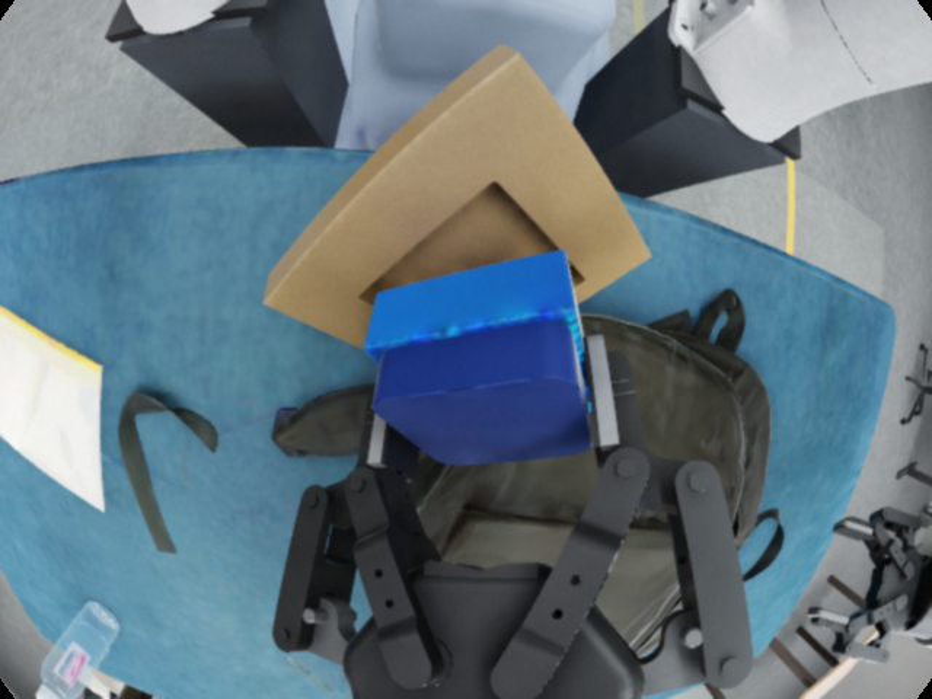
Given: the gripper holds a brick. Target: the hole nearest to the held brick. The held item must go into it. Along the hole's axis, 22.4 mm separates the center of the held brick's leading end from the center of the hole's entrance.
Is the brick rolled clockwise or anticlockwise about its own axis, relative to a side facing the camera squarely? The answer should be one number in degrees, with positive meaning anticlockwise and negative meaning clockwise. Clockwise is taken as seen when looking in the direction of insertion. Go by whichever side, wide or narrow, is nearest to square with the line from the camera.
18

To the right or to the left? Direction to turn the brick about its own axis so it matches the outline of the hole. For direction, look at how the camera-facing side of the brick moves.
Left

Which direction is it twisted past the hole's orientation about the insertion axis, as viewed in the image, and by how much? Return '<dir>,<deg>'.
clockwise,19
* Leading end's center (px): [493, 328]
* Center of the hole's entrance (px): [479, 286]
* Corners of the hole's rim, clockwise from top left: [357, 297], [494, 180], [585, 279], [468, 356]
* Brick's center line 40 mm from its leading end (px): [492, 430]
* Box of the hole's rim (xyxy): [357, 180, 585, 356]
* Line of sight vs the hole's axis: 46 deg
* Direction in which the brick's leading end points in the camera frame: [0.05, -0.83, 0.56]
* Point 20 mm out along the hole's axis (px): [490, 323]
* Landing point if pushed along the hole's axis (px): [480, 286]
